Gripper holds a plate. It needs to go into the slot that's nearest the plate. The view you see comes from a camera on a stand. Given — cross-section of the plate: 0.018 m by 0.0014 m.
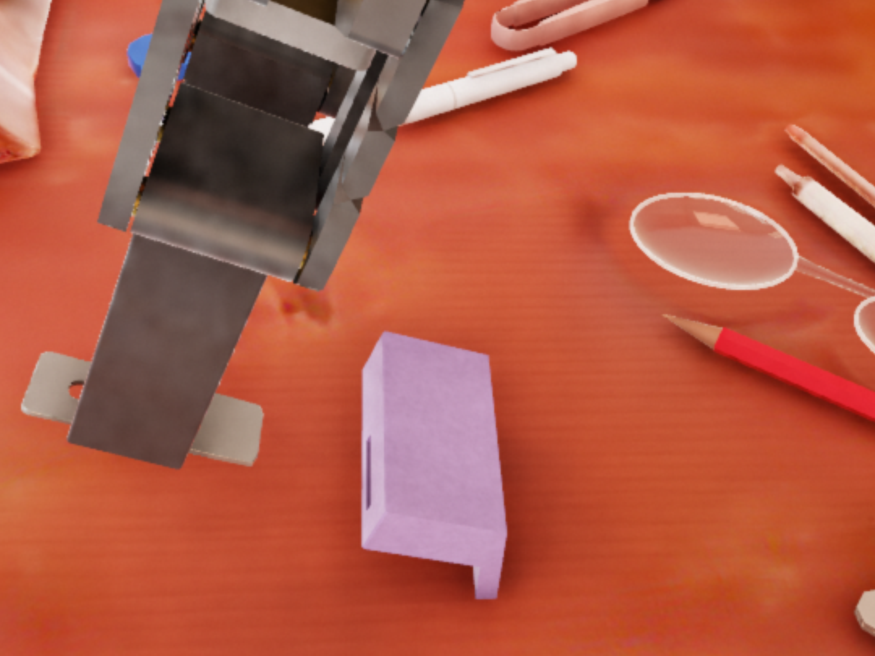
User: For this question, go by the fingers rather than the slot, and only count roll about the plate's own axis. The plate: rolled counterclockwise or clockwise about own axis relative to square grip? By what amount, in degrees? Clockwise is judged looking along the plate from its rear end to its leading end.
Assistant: 2 degrees counterclockwise

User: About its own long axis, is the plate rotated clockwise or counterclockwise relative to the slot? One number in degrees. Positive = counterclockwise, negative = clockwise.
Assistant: 6

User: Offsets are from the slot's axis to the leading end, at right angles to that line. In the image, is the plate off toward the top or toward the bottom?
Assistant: Top

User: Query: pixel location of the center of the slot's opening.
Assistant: (368, 471)

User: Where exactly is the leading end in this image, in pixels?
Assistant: (260, 436)

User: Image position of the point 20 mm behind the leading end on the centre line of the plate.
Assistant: (168, 413)

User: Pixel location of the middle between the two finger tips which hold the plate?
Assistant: (141, 397)

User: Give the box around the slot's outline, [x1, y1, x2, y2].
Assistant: [366, 434, 370, 511]

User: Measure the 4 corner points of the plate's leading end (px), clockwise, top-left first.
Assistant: (264, 406), (257, 463), (255, 468), (262, 410)

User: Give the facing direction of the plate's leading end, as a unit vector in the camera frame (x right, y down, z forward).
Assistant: [0.91, 0.28, 0.32]

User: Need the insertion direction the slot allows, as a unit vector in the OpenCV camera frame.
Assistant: [0.91, 0.23, 0.35]

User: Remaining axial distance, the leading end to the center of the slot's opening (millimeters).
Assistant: 25.7 mm

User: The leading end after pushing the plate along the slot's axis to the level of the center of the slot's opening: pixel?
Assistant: (371, 457)
